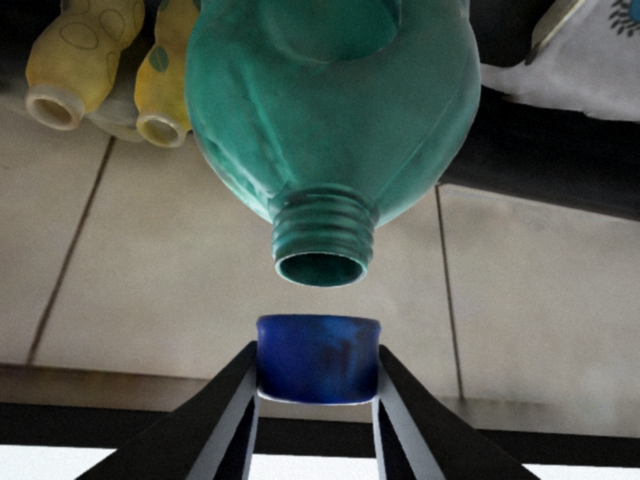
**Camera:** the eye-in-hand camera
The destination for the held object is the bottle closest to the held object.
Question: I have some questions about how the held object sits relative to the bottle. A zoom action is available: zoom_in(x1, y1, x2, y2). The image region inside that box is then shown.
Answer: zoom_in(220, 230, 460, 470)
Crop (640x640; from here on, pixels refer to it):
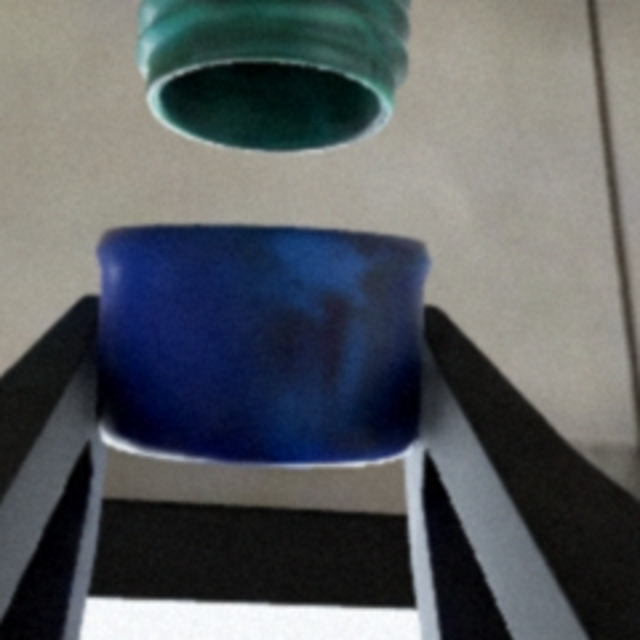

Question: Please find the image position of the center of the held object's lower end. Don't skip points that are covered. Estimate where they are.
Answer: x=264, y=240

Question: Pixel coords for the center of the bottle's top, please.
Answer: x=269, y=110

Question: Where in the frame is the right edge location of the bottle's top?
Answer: x=394, y=116

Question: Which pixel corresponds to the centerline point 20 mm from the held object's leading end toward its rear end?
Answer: x=257, y=443

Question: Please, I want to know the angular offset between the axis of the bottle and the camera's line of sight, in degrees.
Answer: 67.2°

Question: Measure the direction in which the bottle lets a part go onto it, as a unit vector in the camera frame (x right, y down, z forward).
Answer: [0.05, -0.89, 0.46]

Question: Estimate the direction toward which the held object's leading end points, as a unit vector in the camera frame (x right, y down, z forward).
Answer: [0.04, -0.96, 0.28]

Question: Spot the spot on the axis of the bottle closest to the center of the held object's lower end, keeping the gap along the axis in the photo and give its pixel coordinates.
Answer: x=263, y=233

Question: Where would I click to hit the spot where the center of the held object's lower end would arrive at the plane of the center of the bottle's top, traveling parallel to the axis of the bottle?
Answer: x=270, y=118

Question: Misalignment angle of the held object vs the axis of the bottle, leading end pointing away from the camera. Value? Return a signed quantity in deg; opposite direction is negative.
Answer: -11.3

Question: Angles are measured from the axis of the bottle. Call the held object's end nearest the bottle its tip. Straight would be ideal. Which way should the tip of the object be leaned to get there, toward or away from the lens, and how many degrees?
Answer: Away from the lens, 11.3°

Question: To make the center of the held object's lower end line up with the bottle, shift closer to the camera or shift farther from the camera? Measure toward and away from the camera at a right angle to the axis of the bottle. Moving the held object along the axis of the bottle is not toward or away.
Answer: closer

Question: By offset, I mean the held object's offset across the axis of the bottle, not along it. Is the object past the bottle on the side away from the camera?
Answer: Yes
